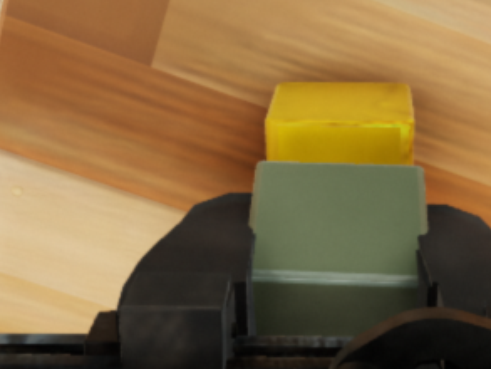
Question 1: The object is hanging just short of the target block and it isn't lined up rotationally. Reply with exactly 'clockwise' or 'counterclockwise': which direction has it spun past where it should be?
clockwise
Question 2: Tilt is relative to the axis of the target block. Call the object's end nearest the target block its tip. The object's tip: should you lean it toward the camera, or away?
away
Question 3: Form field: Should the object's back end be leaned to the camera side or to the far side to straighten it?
The back end should be leaned 18° to the camera side.
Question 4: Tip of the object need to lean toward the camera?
No
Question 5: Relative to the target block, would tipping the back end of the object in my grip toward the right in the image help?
No
